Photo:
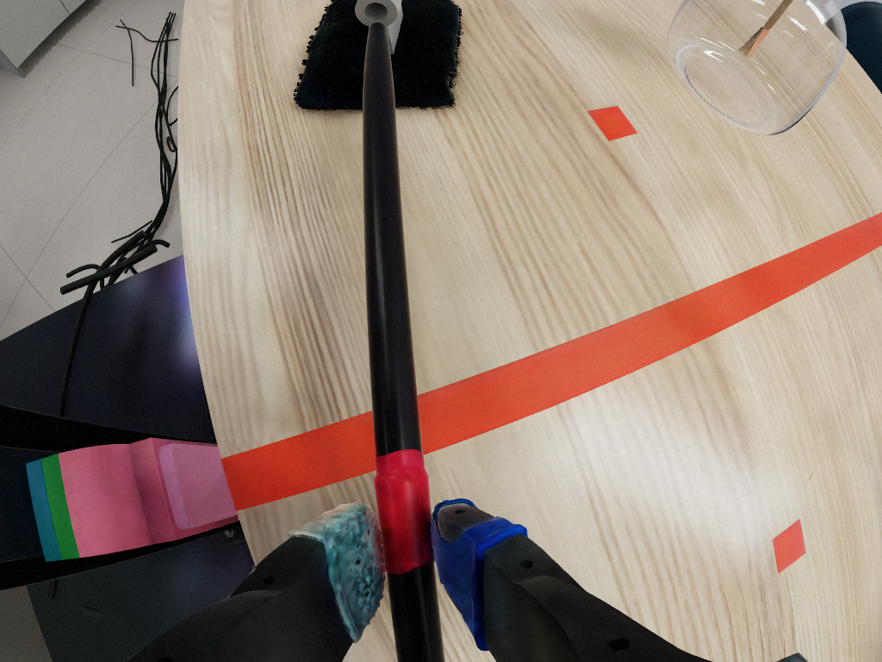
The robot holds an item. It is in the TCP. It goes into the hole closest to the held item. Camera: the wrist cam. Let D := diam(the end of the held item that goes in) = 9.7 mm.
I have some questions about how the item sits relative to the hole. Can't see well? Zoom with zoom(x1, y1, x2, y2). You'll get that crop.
zoom(340, 0, 440, 100)
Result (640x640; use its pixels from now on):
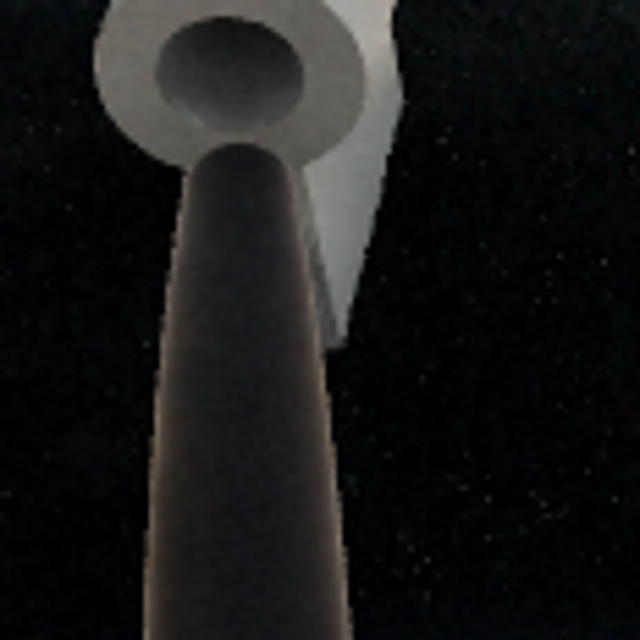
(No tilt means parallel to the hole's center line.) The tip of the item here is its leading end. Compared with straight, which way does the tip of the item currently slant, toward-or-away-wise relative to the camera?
Away from the camera
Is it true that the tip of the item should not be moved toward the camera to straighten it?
No
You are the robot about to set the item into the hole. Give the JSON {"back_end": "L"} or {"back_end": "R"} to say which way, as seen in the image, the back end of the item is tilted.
{"back_end": "R"}
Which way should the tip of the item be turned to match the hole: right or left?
Right
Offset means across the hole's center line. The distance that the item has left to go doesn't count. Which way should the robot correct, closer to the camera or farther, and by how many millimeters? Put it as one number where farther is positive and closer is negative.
-1.8 mm
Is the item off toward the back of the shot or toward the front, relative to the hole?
Toward the back
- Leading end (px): (237, 169)
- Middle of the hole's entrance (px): (229, 75)
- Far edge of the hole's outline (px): (211, 130)
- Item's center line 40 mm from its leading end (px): (241, 510)
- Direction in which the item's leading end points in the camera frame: [-0.10, -0.94, 0.31]
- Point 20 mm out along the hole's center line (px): (176, 234)
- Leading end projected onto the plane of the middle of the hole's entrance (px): (259, 104)
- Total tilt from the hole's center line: 10.8°
